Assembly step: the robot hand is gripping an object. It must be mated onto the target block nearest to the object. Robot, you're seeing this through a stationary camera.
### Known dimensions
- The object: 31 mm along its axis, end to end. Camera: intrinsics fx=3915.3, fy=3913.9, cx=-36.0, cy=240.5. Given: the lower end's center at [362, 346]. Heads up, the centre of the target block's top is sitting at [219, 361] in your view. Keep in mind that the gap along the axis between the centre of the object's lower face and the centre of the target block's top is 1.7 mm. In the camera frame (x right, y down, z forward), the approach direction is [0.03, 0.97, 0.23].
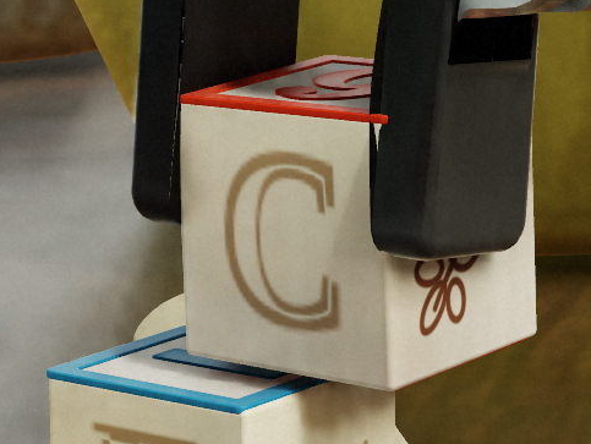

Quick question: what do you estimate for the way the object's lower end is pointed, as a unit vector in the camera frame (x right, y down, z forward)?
[0.03, 0.97, 0.23]
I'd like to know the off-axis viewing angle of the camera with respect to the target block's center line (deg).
75°
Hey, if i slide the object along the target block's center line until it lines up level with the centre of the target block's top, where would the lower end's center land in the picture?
[362, 360]
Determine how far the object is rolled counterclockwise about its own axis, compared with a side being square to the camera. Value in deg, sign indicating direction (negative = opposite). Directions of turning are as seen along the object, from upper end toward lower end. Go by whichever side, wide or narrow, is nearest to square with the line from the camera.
-35
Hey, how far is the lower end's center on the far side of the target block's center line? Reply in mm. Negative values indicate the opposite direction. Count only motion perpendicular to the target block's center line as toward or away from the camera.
-0.7
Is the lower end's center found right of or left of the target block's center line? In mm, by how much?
right, 16.2 mm
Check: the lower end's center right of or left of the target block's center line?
right
